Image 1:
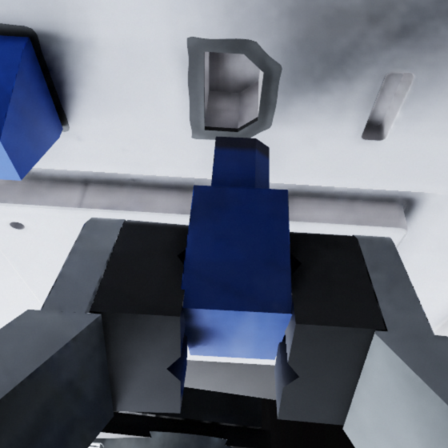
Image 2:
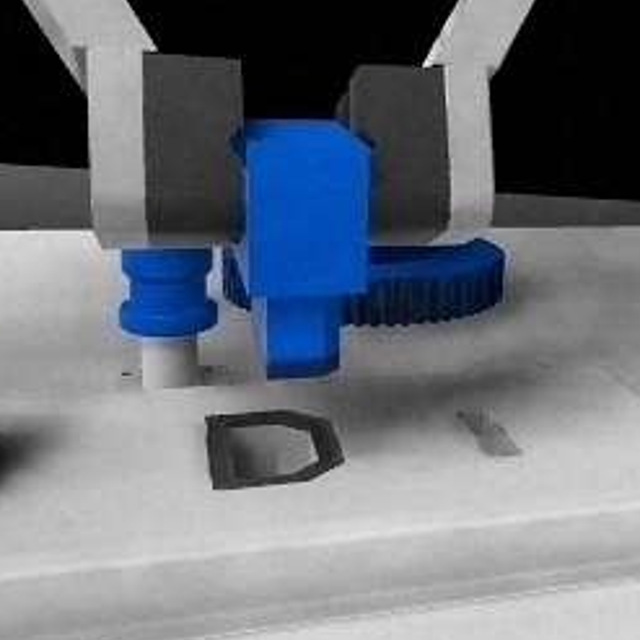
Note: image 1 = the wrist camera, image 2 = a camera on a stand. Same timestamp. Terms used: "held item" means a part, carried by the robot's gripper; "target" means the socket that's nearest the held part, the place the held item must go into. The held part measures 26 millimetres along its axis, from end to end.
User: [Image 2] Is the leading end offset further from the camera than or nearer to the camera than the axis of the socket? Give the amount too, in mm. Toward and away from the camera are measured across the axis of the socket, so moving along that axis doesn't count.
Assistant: 4 mm nearer
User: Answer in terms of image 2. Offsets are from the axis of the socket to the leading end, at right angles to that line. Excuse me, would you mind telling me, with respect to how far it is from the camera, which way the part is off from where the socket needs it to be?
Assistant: Too near the camera
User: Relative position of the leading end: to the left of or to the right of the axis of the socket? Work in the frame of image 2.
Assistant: Right
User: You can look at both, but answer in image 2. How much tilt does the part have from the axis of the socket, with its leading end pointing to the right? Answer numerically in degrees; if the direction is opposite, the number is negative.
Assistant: 0
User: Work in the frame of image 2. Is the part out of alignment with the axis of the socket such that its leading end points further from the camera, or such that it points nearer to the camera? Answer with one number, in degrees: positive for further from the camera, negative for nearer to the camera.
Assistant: 2
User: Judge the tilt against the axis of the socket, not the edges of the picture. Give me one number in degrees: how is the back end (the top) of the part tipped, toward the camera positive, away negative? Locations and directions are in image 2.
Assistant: +2°
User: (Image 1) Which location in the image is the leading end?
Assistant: x=241, y=169
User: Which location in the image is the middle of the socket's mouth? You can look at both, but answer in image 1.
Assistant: x=232, y=96
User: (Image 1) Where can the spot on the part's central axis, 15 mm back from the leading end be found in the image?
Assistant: x=237, y=256
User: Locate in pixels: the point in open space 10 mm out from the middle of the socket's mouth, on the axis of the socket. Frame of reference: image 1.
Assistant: x=229, y=139
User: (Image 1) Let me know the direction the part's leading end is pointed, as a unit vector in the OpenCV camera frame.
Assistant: [0.05, -0.78, 0.62]
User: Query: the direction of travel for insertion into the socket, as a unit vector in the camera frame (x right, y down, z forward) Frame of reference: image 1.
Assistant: [0.04, -0.76, 0.65]
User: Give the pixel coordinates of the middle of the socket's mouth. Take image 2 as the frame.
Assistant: x=273, y=445
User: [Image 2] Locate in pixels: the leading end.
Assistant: x=295, y=353
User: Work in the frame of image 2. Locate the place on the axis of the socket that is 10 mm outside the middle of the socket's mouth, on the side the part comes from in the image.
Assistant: x=273, y=367
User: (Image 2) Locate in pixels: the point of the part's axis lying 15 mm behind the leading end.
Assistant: x=295, y=228
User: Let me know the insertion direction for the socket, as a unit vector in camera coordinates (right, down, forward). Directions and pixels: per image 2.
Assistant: [-0.06, 0.97, 0.23]
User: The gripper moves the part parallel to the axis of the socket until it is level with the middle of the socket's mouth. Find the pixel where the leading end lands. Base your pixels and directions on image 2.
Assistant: x=295, y=456
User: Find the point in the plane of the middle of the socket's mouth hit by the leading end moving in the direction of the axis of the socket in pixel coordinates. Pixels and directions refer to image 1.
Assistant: x=243, y=113
